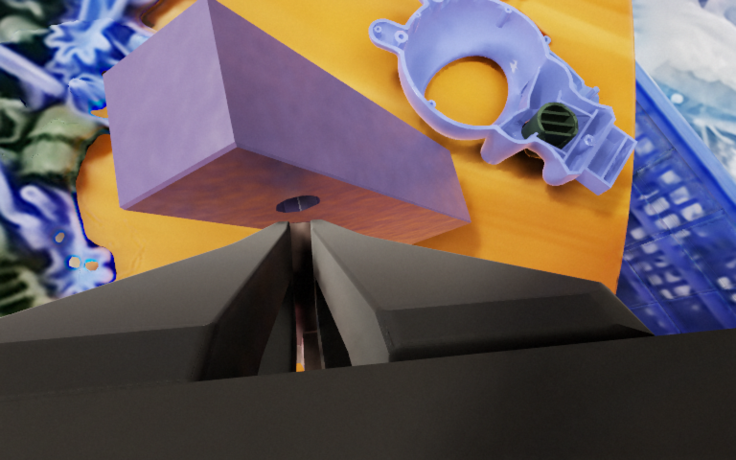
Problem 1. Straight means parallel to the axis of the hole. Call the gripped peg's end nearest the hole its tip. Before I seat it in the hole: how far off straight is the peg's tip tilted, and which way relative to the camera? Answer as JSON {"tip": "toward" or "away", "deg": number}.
{"tip": "toward", "deg": 18}

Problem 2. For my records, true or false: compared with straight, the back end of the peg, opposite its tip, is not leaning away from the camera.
False

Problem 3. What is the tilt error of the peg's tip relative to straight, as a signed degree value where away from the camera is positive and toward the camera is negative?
-18°

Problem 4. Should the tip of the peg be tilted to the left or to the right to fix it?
The tip should be tilted to the left.

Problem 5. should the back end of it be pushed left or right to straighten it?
right

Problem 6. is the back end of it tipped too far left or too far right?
left
